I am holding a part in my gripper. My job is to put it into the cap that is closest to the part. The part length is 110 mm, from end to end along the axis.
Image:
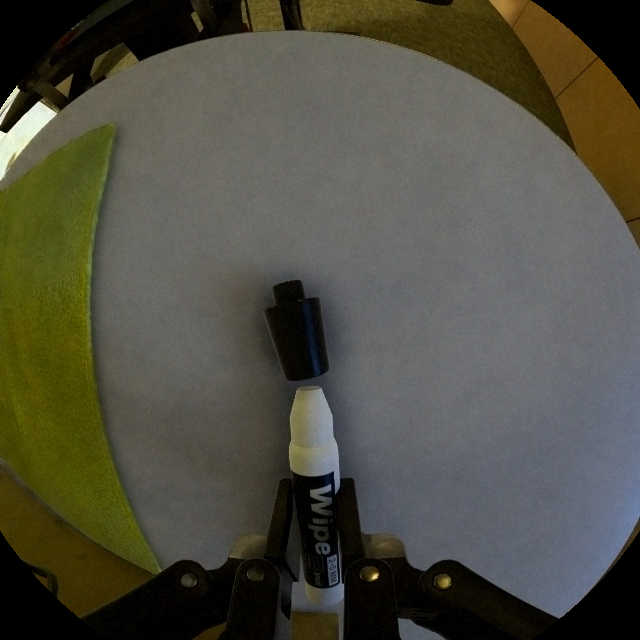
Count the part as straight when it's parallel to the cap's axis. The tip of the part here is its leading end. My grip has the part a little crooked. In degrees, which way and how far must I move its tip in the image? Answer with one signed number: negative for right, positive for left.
10°
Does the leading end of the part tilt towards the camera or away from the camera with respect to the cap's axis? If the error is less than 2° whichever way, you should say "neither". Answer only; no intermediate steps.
away
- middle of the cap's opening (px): [307, 372]
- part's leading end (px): [309, 388]
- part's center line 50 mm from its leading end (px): [317, 510]
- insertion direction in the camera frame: [-0.22, -0.97, -0.04]
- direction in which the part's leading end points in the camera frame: [-0.06, -1.00, 0.06]
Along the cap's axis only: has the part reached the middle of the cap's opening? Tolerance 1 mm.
no
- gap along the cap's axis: 5.1 mm
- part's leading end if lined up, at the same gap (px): [310, 387]
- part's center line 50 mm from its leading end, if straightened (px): [338, 500]
